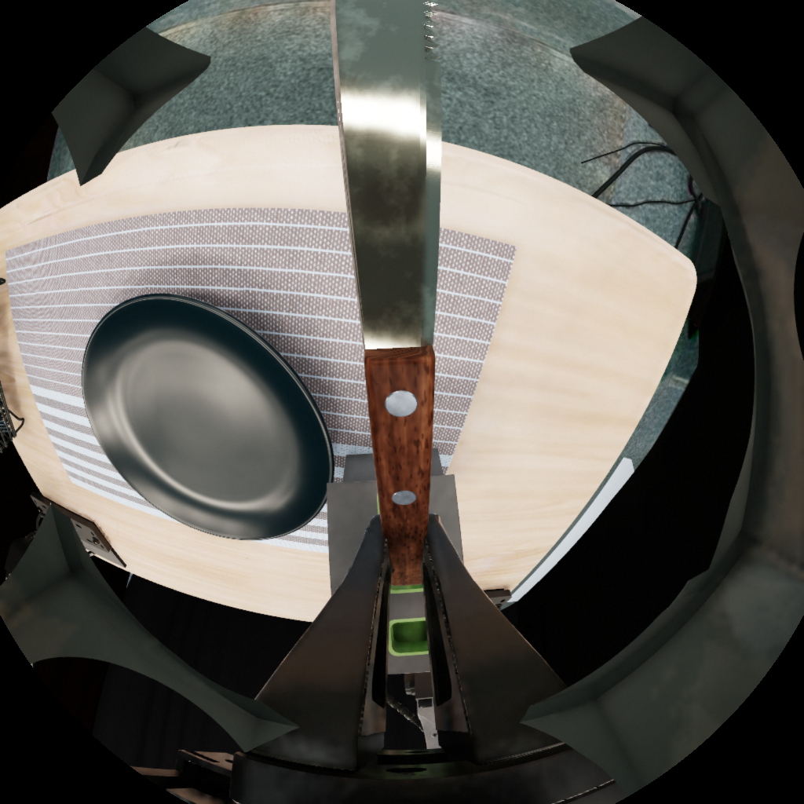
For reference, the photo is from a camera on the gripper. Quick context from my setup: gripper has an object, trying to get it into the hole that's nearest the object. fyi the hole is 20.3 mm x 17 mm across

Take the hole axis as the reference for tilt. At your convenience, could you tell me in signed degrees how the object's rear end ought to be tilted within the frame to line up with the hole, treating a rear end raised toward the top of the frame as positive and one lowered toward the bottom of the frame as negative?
-28°
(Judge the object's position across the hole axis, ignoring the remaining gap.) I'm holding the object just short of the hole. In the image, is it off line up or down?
up
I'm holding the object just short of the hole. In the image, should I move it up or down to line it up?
down
